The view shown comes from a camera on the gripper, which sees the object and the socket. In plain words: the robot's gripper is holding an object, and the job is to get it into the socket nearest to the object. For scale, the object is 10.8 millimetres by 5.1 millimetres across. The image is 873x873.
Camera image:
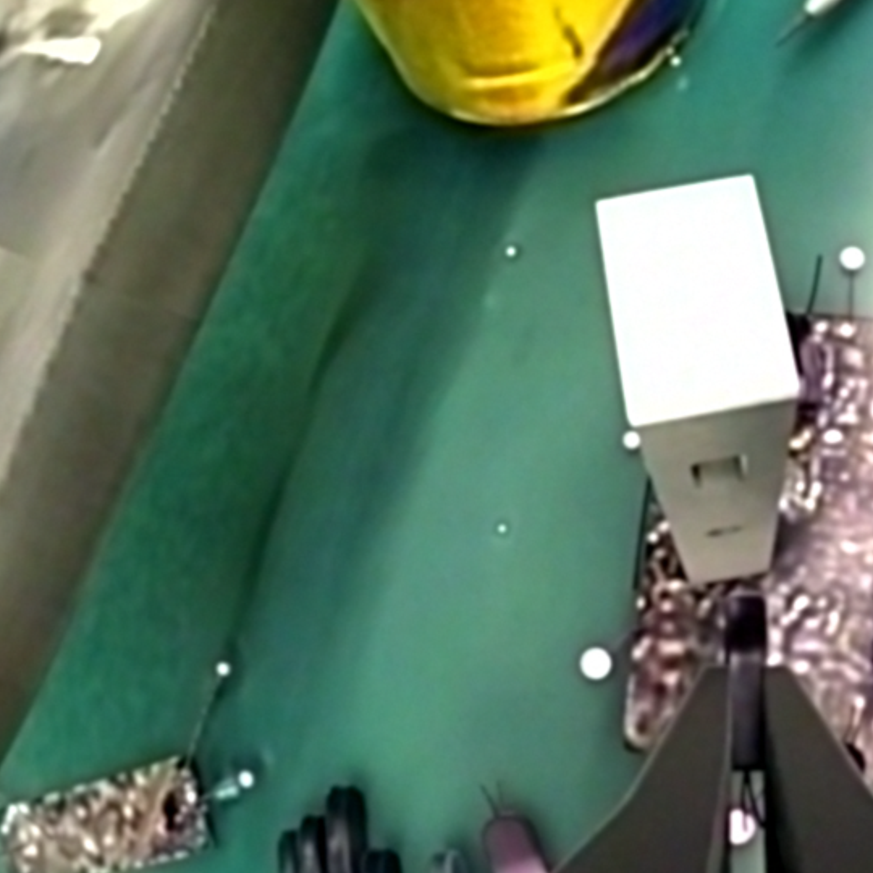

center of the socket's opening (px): [719, 473]
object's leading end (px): [745, 593]
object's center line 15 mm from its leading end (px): [746, 717]
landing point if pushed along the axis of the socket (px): [725, 489]

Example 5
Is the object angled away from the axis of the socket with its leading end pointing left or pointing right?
right

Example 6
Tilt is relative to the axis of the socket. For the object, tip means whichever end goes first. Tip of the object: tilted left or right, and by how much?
Right by 10°

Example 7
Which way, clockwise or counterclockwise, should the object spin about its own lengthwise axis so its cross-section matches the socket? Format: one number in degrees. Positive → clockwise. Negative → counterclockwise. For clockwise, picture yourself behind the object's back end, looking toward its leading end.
0

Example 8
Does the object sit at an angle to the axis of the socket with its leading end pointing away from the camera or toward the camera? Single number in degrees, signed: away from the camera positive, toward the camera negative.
0

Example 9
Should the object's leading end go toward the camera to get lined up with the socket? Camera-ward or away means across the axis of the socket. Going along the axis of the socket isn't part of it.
yes

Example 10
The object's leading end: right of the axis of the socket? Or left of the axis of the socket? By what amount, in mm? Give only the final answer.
0.4 mm right
